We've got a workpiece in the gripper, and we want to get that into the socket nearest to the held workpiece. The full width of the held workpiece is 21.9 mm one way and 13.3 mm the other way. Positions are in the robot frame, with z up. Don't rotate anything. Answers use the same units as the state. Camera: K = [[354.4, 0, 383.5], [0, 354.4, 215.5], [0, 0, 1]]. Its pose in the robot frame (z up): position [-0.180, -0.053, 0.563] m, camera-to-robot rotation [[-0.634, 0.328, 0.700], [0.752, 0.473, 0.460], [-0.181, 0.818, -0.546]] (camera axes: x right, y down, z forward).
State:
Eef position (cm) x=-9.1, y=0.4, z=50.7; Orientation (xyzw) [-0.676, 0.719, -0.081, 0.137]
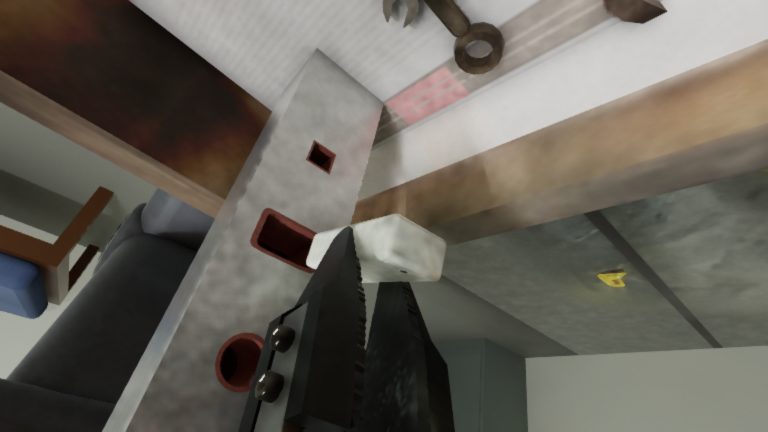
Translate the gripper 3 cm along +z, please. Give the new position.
x=-9.1, y=0.4, z=53.7

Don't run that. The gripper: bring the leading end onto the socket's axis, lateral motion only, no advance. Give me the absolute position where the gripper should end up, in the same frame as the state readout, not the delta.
x=-9.1, y=-1.1, z=50.4
